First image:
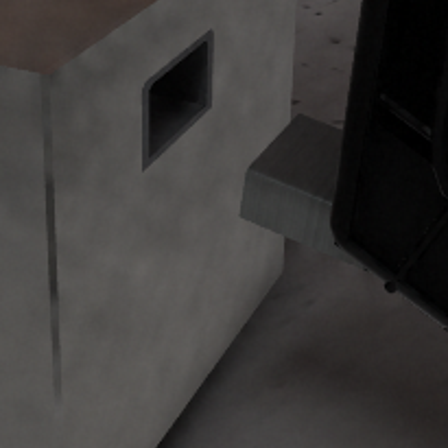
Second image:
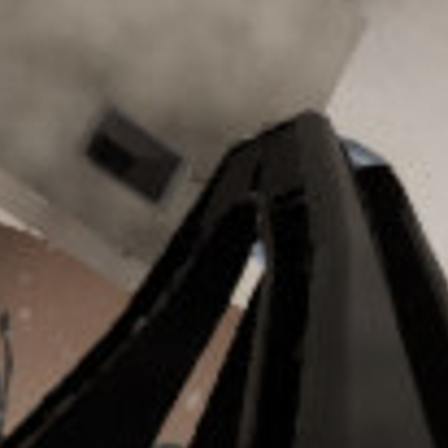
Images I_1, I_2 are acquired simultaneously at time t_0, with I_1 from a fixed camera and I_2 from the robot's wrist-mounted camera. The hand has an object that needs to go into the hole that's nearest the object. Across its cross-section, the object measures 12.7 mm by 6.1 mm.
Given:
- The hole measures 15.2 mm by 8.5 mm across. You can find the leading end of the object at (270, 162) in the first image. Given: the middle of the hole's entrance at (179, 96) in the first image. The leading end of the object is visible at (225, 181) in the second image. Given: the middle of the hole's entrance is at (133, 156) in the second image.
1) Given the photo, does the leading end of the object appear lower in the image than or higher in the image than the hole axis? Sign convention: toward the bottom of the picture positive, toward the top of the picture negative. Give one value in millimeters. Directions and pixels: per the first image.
5

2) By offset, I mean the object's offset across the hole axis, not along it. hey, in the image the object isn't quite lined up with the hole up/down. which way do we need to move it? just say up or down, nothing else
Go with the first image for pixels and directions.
up

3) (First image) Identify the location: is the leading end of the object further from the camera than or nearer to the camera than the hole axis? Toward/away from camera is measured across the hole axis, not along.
nearer

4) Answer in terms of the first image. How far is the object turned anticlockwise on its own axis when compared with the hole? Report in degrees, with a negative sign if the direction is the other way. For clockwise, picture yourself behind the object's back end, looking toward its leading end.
6

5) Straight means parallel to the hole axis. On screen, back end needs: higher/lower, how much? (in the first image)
Higher, 9°
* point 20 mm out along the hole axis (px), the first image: (348, 130)
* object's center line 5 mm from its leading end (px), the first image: (313, 180)
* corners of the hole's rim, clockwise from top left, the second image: (110, 106), (182, 159), (157, 205), (82, 153)
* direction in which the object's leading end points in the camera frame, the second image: [-0.64, 0.20, 0.74]
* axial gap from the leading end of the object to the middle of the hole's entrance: 14 mm
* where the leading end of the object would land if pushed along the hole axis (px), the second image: (177, 178)
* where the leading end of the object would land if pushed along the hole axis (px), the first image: (145, 135)

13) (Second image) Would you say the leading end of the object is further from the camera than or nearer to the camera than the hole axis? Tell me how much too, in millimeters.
further, 8 mm

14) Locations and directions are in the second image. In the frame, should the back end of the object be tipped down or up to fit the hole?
down

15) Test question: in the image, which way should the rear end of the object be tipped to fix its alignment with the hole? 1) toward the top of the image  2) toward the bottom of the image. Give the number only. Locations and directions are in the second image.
2
